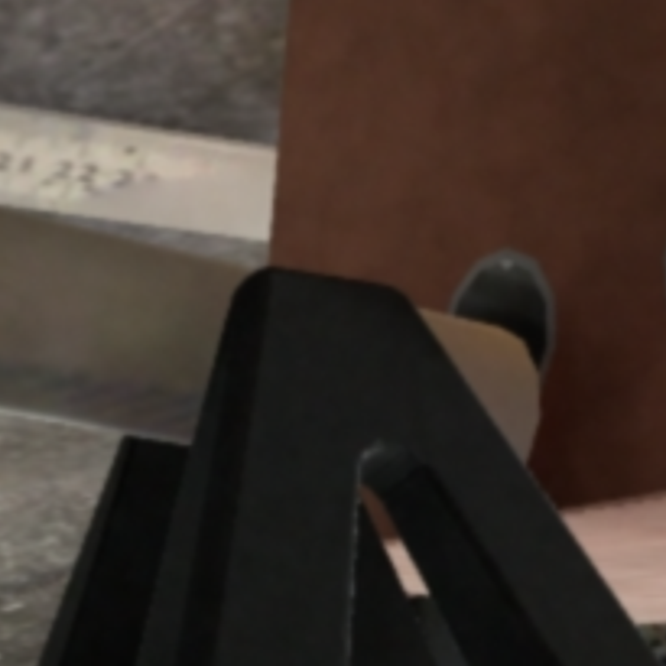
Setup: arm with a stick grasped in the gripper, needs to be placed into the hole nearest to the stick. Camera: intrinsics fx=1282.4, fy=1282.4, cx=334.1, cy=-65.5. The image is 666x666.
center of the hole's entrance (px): (494, 340)
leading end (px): (489, 409)
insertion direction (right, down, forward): [0.84, 0.34, 0.43]
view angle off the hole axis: 52.5°
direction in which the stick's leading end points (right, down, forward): [0.85, 0.32, 0.43]
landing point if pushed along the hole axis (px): (513, 415)
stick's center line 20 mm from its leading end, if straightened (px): (293, 365)
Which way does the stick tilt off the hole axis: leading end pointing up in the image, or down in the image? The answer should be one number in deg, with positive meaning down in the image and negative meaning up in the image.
-0.9
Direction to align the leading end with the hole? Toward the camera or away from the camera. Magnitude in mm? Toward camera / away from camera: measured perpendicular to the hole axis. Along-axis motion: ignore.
4.6 mm away
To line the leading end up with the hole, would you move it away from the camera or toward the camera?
away
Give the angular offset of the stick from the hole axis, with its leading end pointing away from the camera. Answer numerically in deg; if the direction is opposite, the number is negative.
-0.7
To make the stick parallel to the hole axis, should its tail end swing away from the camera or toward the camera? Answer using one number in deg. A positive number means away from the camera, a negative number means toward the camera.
-0.7
